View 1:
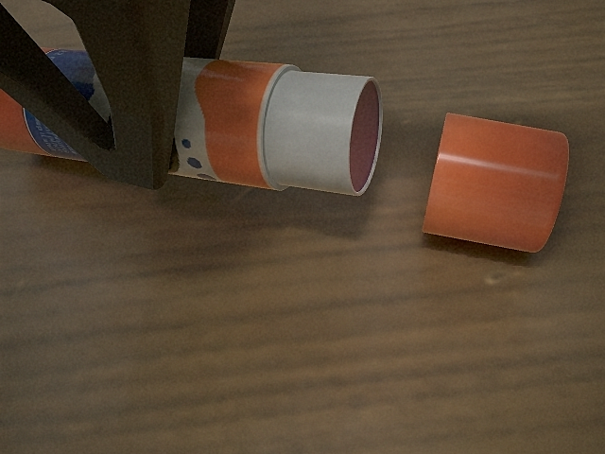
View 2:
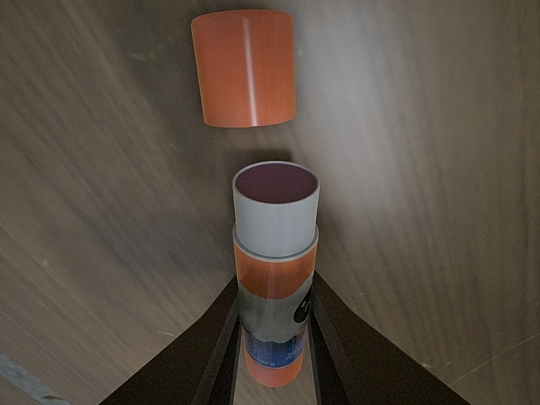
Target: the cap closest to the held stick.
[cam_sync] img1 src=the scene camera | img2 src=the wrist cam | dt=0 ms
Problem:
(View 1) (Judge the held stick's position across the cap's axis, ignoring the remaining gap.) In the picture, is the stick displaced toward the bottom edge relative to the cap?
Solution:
No

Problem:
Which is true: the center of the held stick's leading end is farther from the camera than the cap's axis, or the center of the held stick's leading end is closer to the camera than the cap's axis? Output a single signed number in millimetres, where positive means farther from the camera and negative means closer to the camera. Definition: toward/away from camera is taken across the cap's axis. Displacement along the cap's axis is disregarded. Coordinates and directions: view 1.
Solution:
-15.1

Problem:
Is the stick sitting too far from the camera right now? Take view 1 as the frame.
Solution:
No

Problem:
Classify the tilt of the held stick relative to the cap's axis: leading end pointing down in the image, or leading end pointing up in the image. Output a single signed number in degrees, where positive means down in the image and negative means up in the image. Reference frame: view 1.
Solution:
-3

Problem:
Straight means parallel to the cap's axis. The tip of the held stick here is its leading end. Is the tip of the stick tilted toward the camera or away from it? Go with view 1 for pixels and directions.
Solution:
toward

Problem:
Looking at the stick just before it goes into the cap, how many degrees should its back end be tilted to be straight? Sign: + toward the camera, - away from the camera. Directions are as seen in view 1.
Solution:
+8°
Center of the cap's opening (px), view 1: (434, 173)
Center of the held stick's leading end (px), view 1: (367, 137)
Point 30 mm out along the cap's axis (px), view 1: (307, 149)
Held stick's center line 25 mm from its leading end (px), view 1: (257, 125)
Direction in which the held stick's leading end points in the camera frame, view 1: [0.93, 0.16, -0.34]
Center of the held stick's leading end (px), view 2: (276, 179)
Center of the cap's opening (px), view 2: (250, 118)
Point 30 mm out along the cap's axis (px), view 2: (257, 206)
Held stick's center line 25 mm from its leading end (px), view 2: (275, 245)
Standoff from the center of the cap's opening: 14.6 mm
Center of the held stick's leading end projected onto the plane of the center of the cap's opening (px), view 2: (273, 126)
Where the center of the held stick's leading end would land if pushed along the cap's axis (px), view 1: (438, 149)
